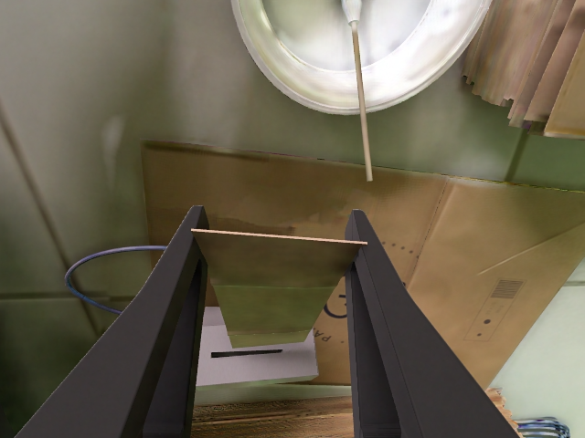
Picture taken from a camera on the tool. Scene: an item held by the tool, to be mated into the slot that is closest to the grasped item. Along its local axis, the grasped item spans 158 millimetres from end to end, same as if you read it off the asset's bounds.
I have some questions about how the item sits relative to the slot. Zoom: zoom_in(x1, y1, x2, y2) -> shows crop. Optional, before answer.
zoom_in(160, 220, 350, 410)
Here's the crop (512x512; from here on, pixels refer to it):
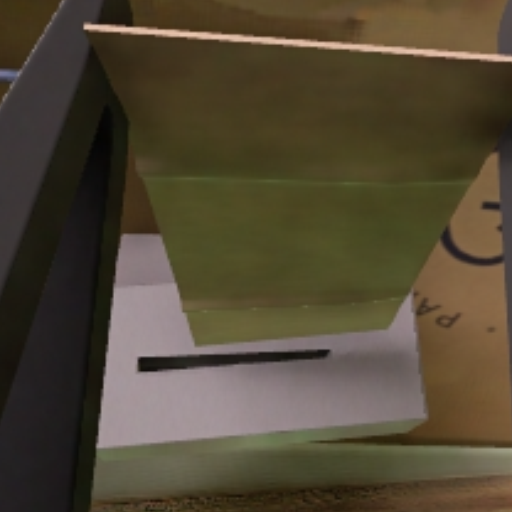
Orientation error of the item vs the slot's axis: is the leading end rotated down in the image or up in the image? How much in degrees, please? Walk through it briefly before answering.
Leading end at [292, 336]
50 mm back along its center line: [297, 288]
If it were straight, that would be at [314, 285]
The difference has a component of 3.5 px down in the image
At about 5.35 px/mm, that's 3.5 / 5.35 = 0.7 mm
Its tail end leans asin(0.7 / 50) = 1° that way, so its leading end points up in the image
Answer: 1° up
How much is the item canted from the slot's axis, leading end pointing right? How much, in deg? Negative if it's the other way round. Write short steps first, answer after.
Leading end at [292, 336]
50 mm back along its center line: [297, 288]
If it were straight, that would be at [314, 285]
The difference has a component of 17.1 px left
At about 5.26 px/mm, that's 17.1 / 5.26 = 3.3 mm
Its tail end leans asin(3.3 / 50) = 4° that way, so its leading end points right
Answer: 4
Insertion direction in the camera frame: [-0.14, 0.49, 0.86]
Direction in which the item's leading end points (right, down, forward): [-0.07, 0.48, 0.88]
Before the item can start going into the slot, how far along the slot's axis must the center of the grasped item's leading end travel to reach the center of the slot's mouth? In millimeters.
Unclear when looking along the axis: roughly 13 to 40 mm. A look from the side would settle it.
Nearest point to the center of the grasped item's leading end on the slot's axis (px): [238, 344]
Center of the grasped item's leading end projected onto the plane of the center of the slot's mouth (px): [287, 350]
